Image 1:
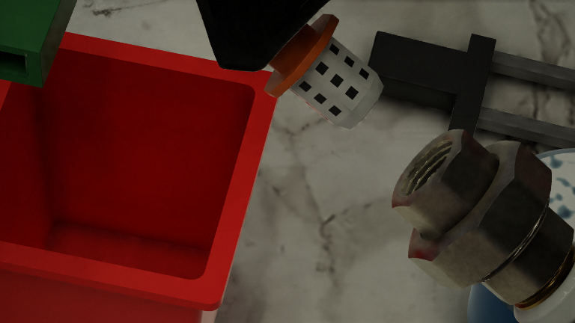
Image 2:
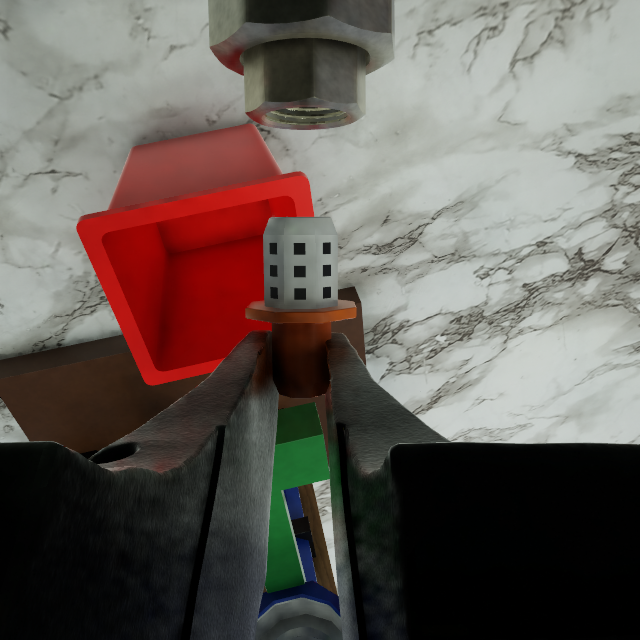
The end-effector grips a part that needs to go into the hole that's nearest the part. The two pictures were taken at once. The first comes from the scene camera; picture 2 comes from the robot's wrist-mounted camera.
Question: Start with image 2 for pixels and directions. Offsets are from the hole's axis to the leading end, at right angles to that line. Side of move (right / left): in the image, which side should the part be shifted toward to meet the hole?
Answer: Right

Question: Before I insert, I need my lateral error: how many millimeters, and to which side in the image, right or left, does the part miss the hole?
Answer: 2 mm, left

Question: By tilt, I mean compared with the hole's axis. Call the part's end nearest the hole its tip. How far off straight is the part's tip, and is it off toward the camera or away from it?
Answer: 3°, toward the camera
